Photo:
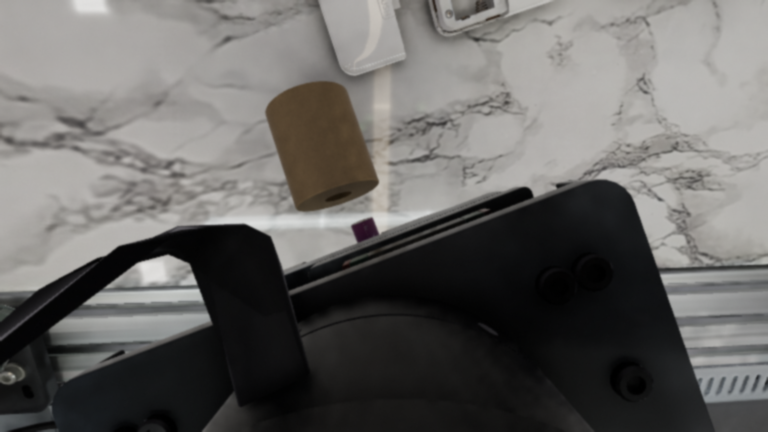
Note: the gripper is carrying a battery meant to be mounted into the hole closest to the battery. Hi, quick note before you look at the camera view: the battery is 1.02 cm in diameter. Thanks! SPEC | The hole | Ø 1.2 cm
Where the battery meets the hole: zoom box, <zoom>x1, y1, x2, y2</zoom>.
<zoom>290, 150, 390, 250</zoom>
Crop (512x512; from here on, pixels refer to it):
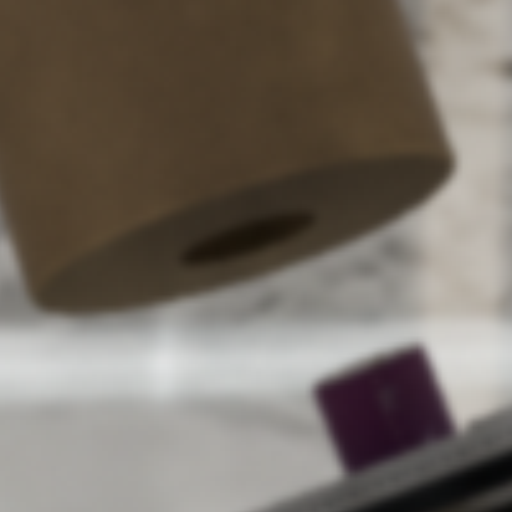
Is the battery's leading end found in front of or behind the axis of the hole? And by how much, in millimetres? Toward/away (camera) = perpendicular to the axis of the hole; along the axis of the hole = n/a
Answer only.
2 mm in front
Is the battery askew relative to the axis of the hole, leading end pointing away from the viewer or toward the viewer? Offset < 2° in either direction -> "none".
Toward
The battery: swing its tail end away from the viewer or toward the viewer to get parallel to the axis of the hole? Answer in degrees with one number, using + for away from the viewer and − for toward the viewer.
-11
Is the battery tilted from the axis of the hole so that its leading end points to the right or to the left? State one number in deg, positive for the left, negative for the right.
3
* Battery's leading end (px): (364, 359)
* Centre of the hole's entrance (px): (248, 238)
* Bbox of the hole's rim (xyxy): [181, 212, 315, 264]
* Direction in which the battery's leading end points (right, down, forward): [-0.36, -0.93, -0.08]
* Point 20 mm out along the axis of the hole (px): (323, 460)
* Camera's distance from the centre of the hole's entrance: 15.9 cm
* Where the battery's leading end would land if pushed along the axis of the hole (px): (314, 212)
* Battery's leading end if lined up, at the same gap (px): (297, 385)
